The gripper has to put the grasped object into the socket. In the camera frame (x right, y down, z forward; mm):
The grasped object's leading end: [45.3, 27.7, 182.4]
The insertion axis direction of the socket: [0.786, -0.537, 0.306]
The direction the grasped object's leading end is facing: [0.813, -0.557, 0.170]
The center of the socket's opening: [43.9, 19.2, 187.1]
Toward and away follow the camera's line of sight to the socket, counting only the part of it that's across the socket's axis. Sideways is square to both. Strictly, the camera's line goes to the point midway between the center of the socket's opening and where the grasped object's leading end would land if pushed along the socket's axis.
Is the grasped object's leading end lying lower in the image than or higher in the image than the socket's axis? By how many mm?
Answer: Lower, 8.5 mm
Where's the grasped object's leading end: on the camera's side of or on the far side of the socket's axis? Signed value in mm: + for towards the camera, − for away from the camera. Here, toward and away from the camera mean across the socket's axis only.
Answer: +1.3
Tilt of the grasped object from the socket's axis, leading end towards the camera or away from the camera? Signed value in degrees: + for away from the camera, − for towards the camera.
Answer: -8
